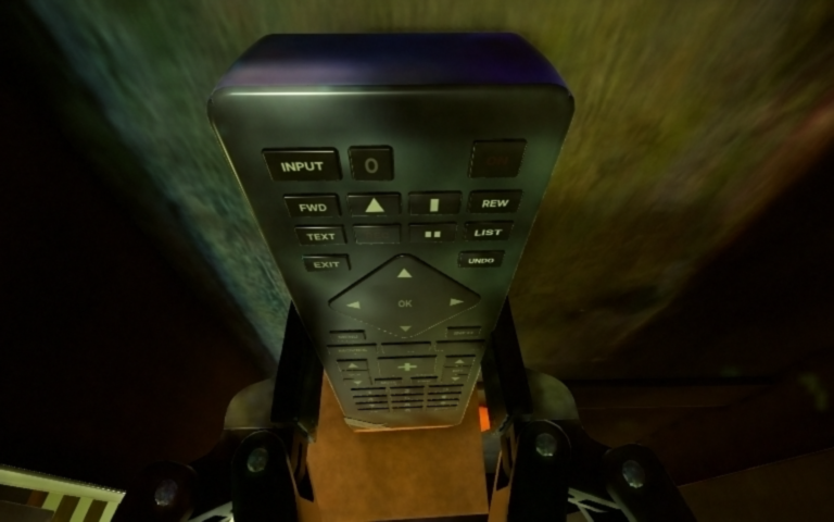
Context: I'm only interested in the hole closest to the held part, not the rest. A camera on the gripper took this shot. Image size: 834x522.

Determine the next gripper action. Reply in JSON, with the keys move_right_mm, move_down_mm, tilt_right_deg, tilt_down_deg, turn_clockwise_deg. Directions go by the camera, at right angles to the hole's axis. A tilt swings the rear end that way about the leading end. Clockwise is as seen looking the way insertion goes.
{"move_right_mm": -0.1, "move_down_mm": -0.2, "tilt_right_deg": 1, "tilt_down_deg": 17, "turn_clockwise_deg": -1}
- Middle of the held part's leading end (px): [405, 399]
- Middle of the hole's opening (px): [404, 399]
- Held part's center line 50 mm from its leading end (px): [403, 357]
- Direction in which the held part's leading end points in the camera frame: [-0.01, 0.61, 0.79]

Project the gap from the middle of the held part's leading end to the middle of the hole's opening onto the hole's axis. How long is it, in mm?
Hard to tell when looking along the axis: roughly 5 to 28 mm. A side view would settle it.
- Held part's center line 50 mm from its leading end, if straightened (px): [406, 398]
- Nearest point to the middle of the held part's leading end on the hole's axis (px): [405, 399]
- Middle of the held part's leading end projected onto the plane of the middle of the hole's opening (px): [404, 399]
